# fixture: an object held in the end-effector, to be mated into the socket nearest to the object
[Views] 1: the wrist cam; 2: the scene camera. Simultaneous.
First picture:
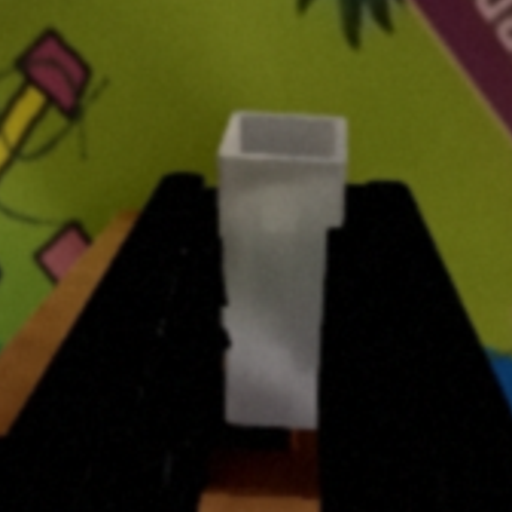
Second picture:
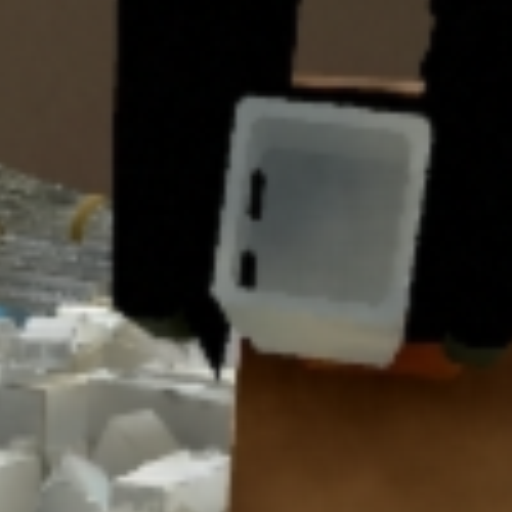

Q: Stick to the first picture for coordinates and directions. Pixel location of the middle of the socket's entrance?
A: [241, 418]
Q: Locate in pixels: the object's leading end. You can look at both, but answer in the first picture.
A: [277, 393]
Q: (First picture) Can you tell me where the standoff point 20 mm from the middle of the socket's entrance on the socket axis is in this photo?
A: [251, 215]
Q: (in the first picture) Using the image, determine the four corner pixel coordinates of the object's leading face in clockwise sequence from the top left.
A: [236, 360], [324, 365], [323, 430], [224, 423]
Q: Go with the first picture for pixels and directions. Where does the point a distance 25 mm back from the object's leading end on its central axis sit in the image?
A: [285, 147]
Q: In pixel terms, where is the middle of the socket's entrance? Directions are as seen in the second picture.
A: [387, 286]
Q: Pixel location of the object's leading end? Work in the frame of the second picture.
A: [332, 282]
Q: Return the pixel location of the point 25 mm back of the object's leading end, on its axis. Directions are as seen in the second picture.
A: [321, 214]
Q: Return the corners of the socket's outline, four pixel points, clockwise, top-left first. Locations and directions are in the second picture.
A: [312, 192], [480, 202], [460, 378], [298, 367]
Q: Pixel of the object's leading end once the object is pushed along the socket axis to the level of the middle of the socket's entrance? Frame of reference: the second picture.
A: [335, 277]
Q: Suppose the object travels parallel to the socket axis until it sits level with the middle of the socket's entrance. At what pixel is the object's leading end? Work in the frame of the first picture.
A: [275, 422]
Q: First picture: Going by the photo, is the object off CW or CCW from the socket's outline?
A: It's off 3° CW.
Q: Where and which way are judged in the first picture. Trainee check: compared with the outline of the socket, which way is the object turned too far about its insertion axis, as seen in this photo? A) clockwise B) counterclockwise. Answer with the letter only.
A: A
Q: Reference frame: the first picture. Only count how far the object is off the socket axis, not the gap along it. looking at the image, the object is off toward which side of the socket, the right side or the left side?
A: the right side
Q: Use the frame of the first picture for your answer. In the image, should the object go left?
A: Yes
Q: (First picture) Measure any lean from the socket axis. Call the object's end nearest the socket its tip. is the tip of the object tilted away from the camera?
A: yes
